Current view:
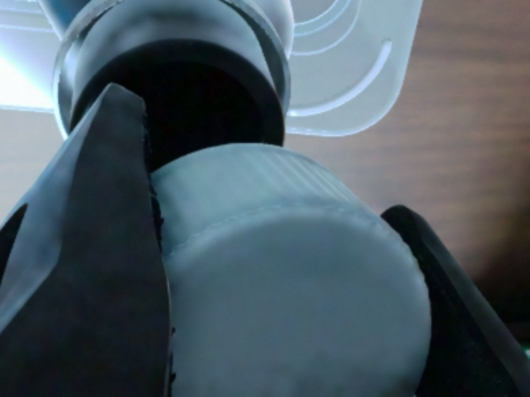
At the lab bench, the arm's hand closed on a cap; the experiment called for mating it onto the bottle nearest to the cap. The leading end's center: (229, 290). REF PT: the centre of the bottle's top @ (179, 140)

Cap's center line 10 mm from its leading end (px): (264, 343)
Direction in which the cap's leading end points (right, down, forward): [-0.34, -0.25, 0.91]
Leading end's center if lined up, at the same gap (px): (190, 240)
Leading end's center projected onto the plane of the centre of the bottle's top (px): (211, 185)
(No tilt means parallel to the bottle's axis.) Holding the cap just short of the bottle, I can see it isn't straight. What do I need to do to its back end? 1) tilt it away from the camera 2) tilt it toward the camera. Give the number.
1
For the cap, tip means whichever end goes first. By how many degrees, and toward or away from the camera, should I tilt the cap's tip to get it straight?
6 degrees, toward the camera.
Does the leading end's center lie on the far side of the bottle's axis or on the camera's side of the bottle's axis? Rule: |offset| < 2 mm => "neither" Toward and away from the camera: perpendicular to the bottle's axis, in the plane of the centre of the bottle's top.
Far side
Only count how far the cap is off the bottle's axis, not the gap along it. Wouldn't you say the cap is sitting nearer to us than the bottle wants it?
No
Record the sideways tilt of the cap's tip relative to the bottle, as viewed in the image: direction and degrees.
Left, 13°
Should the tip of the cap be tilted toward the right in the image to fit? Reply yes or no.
yes
